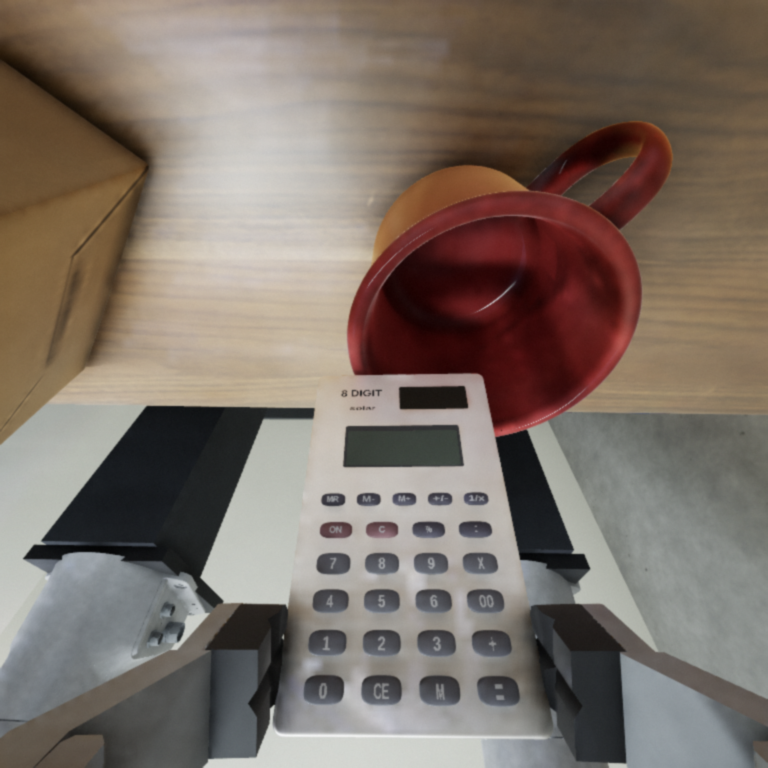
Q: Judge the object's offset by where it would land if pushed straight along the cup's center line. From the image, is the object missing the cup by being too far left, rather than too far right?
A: Yes
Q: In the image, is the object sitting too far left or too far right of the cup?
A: Left
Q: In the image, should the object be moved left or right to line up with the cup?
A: Right
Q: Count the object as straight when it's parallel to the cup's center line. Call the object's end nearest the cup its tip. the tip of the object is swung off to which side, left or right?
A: right
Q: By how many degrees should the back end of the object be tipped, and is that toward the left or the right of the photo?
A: 4°, toward the right.
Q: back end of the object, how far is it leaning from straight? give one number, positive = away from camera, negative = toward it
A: +14°
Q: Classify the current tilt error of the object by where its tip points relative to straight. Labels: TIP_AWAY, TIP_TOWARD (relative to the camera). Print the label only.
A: TIP_TOWARD
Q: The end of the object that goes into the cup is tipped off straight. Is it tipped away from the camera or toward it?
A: toward
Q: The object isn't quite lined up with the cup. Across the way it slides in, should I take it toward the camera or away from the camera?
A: toward
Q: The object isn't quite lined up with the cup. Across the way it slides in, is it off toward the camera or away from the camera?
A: away
